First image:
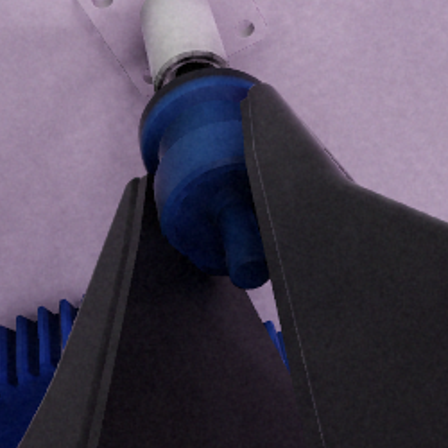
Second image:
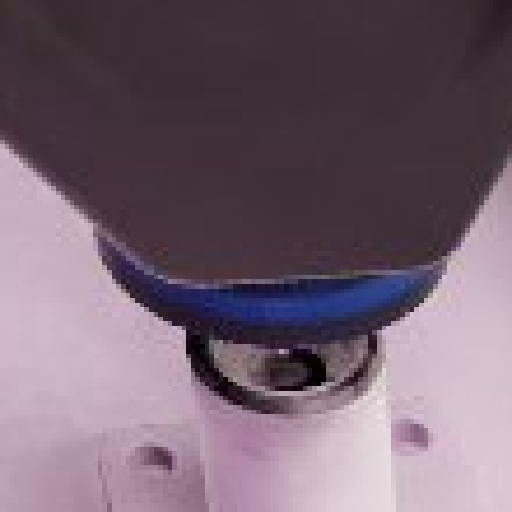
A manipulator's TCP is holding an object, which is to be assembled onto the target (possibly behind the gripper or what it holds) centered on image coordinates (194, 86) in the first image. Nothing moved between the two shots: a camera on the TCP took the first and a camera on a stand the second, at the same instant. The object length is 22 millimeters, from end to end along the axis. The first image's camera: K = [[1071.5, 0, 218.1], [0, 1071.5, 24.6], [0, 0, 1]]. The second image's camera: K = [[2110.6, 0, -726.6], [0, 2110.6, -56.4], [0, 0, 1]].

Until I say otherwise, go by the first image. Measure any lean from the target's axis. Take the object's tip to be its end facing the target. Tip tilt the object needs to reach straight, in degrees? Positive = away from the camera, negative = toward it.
-3°
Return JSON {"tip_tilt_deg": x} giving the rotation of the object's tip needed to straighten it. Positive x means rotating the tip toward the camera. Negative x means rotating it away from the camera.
{"tip_tilt_deg": 3}
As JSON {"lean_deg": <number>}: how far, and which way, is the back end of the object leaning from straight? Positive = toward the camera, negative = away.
{"lean_deg": 3}
